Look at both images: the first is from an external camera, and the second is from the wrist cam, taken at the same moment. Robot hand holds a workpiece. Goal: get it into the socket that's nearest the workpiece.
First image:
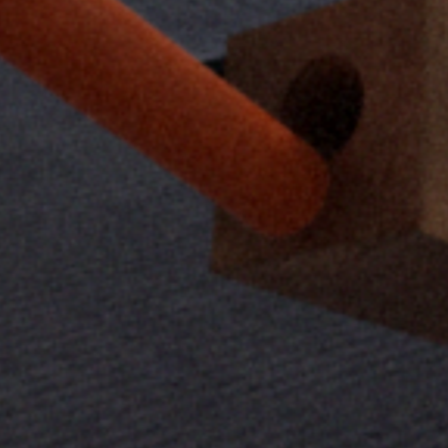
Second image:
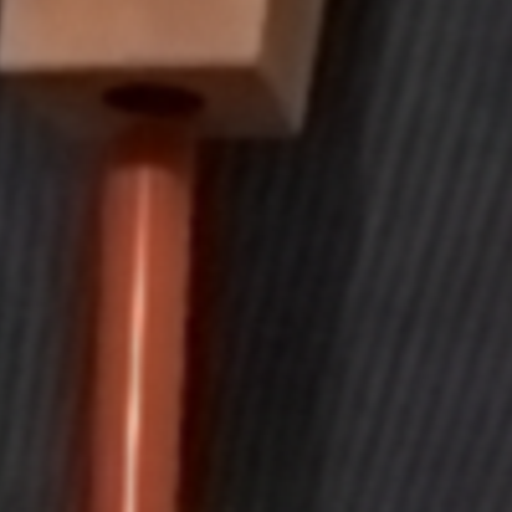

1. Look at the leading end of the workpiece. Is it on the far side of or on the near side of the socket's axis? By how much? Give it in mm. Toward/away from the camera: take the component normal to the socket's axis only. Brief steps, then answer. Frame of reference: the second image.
The second image: leading end at [150, 138], socket at [153, 100]
The first image: leading end at [288, 191], socket at [320, 108]
Let g be the gap along the axis, d the offset away from the second image's camera, and s the offset to the right in the second image
s ≈ 0.3 mm
In the second image it looks 3.1 mm out along the axis: 0.97 g + 0.25 d = 3.1
In the first image it looks 7.1 mm across the axis (down is positive): 0.98 d - 0.18 s = 7.1
Solving: g = 1.3 mm, d = 7.3 mm
Final answer: far side, 7.3 mm
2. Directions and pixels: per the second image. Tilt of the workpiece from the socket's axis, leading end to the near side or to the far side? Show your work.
If it were straight, the workpiece would be seen about 76° from end-on
It's seen about 67° from end-on
Its tail end leans 76 - 67 = 9° to the near side, so its leading end points to the far side
Final answer: far side
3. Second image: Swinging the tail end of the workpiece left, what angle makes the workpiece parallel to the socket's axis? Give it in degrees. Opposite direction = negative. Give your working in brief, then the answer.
Leading end at [150, 138]
20 mm back along its center line: [139, 360]
If it were straight, that would be at [116, 368]
The difference has a component of 22.2 px right
At about 10.44 px/mm, that's 22.2 / 10.44 = 2.1 mm
Its tail end leans asin(2.1 / 20) = 6° that way, so its leading end points left
Final answer: +6
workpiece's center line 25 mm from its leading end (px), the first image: [91, 50]
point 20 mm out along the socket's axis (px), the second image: [117, 342]
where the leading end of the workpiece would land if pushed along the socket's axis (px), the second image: [152, 123]
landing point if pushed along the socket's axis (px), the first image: [299, 196]
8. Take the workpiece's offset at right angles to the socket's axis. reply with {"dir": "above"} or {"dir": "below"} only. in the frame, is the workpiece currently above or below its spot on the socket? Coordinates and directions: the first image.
{"dir": "below"}
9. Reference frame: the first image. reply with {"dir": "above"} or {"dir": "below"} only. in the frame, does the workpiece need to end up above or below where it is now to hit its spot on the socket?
{"dir": "above"}
